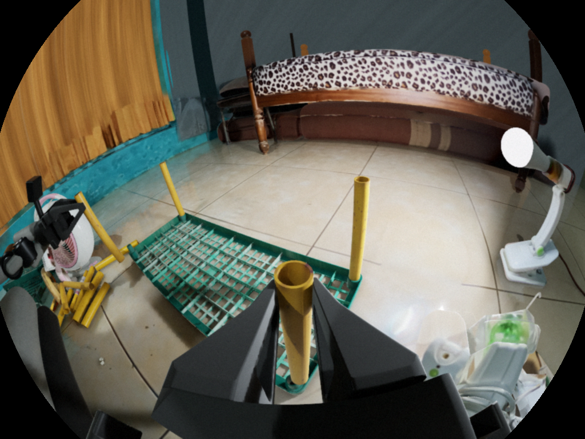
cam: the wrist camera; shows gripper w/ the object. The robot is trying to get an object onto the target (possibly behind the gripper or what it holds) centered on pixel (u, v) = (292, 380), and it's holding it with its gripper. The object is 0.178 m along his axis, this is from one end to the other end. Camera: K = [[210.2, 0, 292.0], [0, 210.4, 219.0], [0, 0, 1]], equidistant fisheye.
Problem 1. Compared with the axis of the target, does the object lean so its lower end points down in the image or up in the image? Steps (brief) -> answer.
Lower end at [299, 377]
50 mm back along its center line: [298, 363]
If it were straight, that would be at [294, 366]
The difference has a component of 2.9 px up in the image
At about 0.94 px/mm, that's 2.9 / 0.94 = 3.1 mm
Its upper end leans asin(3.1 / 50) = 4° that way, so its lower end points down in the image
So: Down

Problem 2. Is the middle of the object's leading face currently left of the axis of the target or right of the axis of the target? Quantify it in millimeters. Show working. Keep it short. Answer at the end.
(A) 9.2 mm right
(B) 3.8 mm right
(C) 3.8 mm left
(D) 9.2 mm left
Lower end at [299, 377], target at [292, 380]
Gap along the axis ≈ 4.3 mm
Pushed straight on, it lands at [300, 378]
Its miss has a component of 7.9 px right
Scale that way ≈ 0.86 px/mm
Offset = 7.9 / 0.86 = 9.2 mm
So: A

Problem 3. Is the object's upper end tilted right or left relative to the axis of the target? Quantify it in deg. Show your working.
Lower end at [299, 377]
50 mm back along its center line: [298, 363]
If it were straight, that would be at [294, 366]
The difference has a component of 4.2 px right
At about 1.06 px/mm, that's 4.2 / 1.06 = 4.0 mm
Its upper end leans asin(4.0 / 50) = 5° that way, so its lower end points left
So: Right, 5°
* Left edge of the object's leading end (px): [291, 377]
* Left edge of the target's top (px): [285, 380]
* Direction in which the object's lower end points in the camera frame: [0.04, 0.86, 0.51]
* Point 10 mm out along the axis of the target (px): [290, 378]
